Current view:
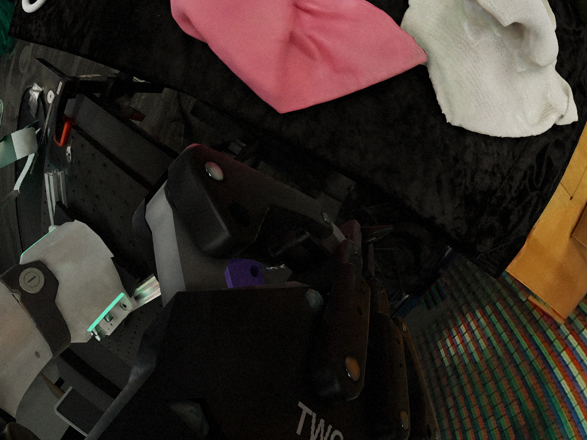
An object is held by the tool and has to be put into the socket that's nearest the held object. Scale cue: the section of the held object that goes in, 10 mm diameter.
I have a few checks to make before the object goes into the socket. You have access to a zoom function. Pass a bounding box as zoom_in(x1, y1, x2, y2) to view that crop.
zoom_in(190, 220, 290, 320)
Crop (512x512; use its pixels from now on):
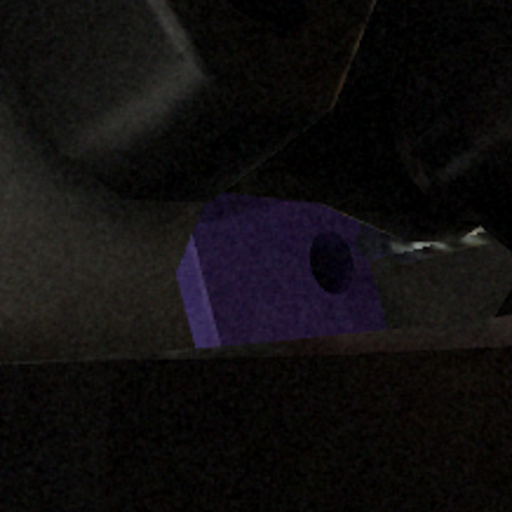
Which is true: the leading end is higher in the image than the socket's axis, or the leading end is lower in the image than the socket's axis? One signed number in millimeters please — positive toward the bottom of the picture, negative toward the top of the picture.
-2.0
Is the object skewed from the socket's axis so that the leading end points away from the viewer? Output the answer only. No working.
yes
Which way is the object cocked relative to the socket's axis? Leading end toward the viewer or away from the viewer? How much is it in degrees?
away, 24 degrees
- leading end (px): x=371, y=242
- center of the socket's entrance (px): x=332, y=262
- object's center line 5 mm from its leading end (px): x=383, y=239
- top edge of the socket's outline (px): x=324, y=230
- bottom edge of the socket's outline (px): x=339, y=294
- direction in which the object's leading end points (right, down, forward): [-0.51, 0.27, 0.81]
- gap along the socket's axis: 9.7 mm
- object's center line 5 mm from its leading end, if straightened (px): x=392, y=237
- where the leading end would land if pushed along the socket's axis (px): x=330, y=251
